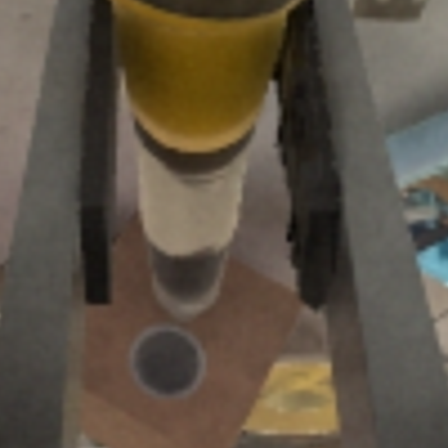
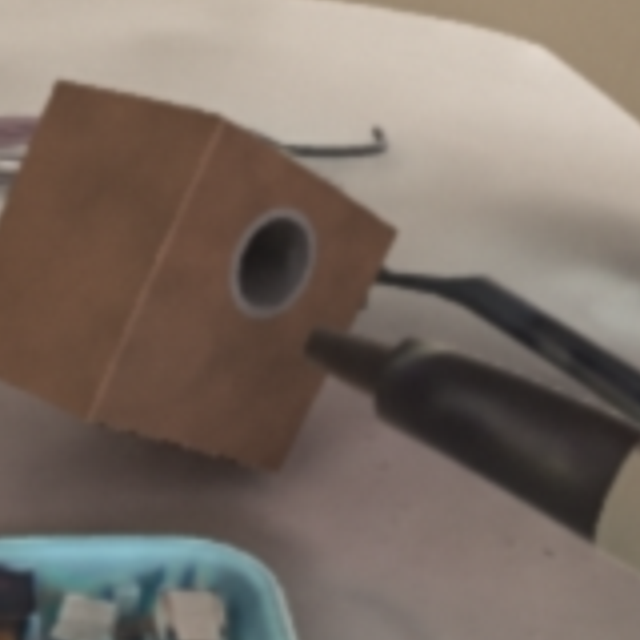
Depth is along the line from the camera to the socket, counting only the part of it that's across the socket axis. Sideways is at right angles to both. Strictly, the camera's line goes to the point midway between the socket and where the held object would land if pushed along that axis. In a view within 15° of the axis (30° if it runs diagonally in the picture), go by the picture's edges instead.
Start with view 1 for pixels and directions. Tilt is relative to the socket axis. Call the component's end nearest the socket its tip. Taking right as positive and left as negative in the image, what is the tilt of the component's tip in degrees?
6.0°
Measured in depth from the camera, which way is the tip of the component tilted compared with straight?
Away from the camera
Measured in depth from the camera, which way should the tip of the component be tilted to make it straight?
Toward the camera
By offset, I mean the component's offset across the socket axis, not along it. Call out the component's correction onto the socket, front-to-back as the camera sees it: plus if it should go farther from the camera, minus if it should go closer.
-9 mm
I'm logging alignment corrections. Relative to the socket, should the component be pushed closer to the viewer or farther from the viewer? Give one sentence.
It should be pushed closer to the viewer.
